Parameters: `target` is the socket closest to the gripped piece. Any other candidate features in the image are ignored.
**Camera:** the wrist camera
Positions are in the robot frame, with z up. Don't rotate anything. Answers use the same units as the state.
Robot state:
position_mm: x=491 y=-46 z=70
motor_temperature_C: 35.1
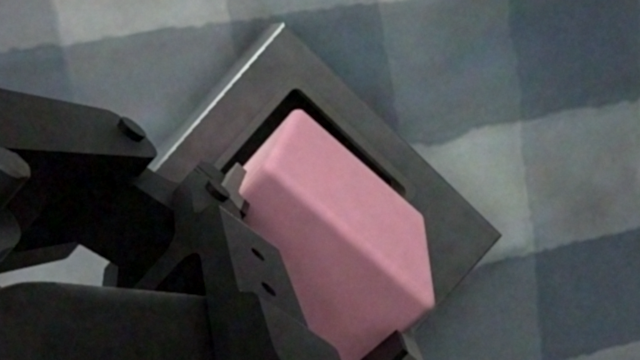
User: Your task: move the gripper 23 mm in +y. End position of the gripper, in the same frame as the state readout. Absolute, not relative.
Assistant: x=491 y=-23 z=70
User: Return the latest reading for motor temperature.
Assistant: 35.1 C
